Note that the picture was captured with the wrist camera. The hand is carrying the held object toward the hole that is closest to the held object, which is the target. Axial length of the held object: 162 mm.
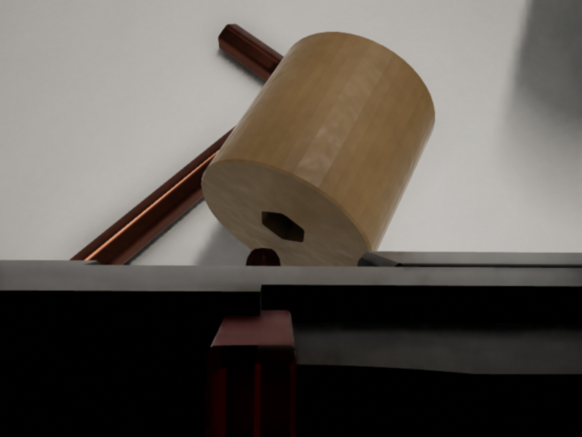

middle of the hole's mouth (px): x=282, y=226
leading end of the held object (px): x=263, y=249
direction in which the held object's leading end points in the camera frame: [0.01, -0.96, 0.26]
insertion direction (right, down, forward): [0.44, -0.77, 0.46]
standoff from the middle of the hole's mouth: 5.4 mm
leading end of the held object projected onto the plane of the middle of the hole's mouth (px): x=274, y=231
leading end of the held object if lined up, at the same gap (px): x=271, y=246
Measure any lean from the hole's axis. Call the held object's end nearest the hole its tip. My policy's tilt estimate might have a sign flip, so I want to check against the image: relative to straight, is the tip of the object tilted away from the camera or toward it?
The tip is tilted toward the camera.
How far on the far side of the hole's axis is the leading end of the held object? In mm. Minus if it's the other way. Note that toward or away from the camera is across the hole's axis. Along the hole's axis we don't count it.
4.1
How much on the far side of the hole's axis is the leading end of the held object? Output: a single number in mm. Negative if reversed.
4.1
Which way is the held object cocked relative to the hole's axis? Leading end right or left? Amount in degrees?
left, 28°
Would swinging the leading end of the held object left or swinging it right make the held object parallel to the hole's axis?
right
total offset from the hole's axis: 4.2 mm
